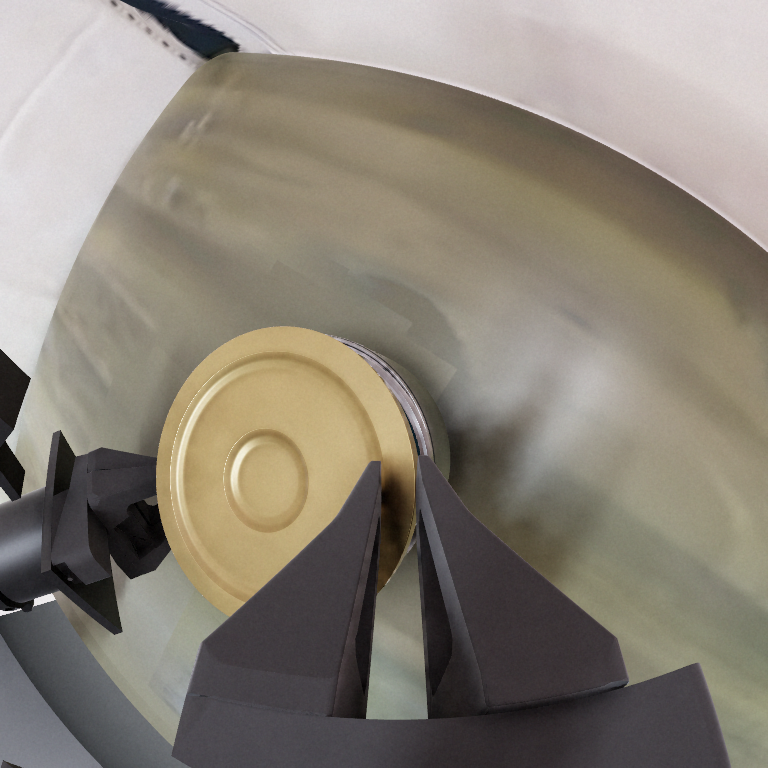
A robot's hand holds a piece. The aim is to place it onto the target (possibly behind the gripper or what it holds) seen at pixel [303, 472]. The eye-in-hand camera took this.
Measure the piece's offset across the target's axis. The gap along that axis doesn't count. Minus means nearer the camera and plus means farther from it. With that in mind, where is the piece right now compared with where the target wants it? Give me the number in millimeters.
+1.3 mm
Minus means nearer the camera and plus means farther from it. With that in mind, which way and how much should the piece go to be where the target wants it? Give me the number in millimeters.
-1.3 mm
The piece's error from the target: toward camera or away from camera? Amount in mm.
Away from camera, 1.3 mm.
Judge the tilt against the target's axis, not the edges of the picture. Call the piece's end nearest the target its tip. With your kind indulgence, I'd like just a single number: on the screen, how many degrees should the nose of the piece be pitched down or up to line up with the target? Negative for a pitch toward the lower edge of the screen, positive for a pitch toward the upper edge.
+7.6°
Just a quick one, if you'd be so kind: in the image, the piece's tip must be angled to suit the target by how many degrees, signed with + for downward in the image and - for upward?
-7.6°
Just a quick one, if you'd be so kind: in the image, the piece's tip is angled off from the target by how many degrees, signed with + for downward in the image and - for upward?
+7.6°
